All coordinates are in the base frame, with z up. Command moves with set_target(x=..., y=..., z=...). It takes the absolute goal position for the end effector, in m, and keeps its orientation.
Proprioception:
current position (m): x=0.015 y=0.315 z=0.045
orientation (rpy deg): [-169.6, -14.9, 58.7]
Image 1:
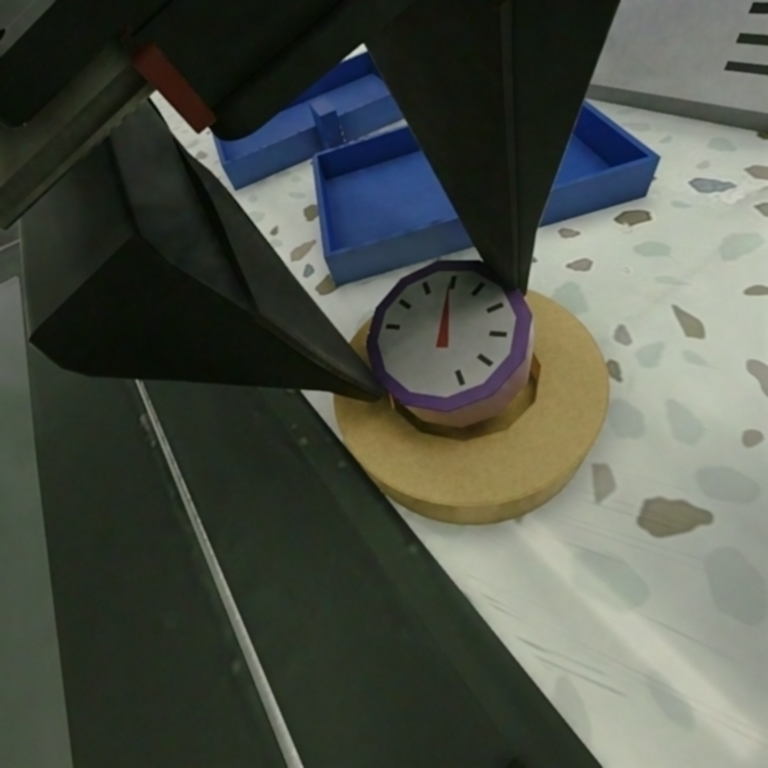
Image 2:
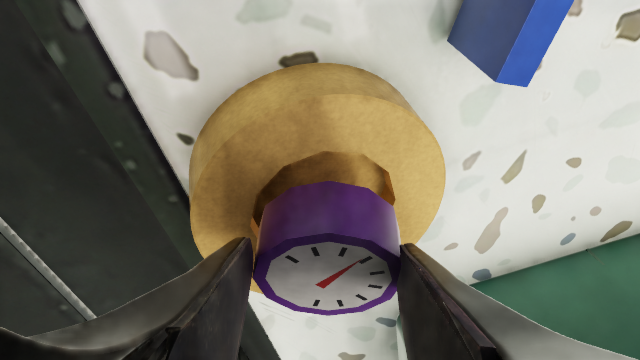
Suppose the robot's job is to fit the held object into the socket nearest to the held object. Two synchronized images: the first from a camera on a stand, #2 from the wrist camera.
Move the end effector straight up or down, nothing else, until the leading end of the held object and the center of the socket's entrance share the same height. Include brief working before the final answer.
Now at x=0.015 y=0.315 z=0.045
Move by x=0.000 y=0.000 z=-0.008
x: 0.015 + 0.000 = 0.015
y: 0.315 + 0.000 = 0.315
z: 0.045 - 0.008 = 0.037
Final answer: set_target(x=0.015, y=0.315, z=0.037)
